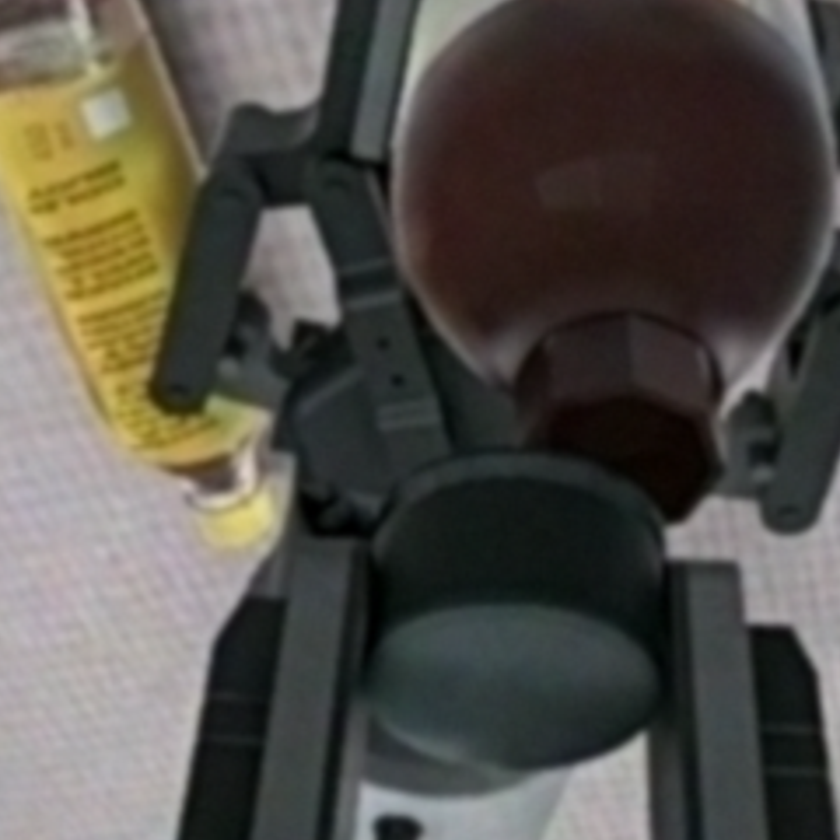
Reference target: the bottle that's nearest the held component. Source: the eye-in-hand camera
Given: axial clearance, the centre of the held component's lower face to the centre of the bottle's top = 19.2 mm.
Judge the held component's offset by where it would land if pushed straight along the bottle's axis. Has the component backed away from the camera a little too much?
No
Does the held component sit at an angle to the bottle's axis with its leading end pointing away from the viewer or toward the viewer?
Toward
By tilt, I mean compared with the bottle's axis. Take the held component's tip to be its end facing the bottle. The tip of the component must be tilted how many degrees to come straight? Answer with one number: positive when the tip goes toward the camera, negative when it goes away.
-5.2°
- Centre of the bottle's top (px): (620, 464)
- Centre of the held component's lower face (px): (516, 546)
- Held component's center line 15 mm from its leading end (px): (511, 671)
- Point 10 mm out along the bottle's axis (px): (622, 527)
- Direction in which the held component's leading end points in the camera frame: [0.07, -0.72, 0.69]
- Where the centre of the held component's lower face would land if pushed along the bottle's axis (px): (520, 420)
